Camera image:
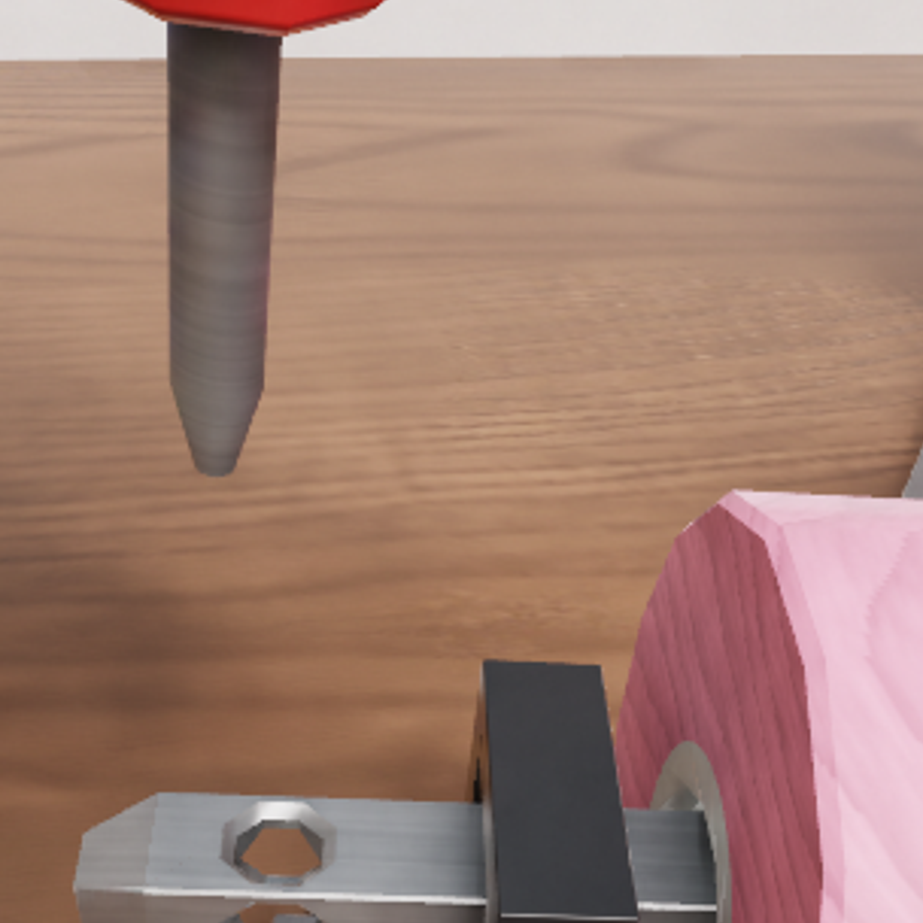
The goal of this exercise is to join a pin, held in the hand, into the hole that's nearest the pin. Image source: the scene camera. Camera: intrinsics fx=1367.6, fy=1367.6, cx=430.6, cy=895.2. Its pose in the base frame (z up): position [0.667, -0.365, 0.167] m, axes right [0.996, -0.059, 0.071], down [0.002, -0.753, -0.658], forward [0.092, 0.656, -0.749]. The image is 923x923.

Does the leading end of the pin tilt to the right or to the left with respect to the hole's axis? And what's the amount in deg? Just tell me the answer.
Left, 4 deg

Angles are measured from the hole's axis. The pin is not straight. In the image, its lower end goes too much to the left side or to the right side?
left

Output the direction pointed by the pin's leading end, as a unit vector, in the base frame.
[-0.07, 0.03, -1.00]

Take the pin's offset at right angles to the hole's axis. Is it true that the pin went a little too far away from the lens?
Yes

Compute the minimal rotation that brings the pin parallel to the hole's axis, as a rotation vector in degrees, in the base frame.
[-2, -4, 0]

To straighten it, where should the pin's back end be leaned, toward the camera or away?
It should be leaned away from the camera.

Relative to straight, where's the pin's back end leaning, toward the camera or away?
It's leaning toward the camera.

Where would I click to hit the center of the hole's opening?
[279, 842]

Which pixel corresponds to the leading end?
[214, 469]

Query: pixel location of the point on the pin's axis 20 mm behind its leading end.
[222, 132]

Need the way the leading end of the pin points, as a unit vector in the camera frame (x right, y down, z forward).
[-0.14, 0.63, 0.76]

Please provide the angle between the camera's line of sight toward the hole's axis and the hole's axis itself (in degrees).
43 deg

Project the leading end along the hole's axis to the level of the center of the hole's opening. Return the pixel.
[233, 820]

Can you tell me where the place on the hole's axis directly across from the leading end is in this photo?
[272, 492]

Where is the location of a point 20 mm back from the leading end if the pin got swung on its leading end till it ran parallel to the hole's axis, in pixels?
[196, 125]
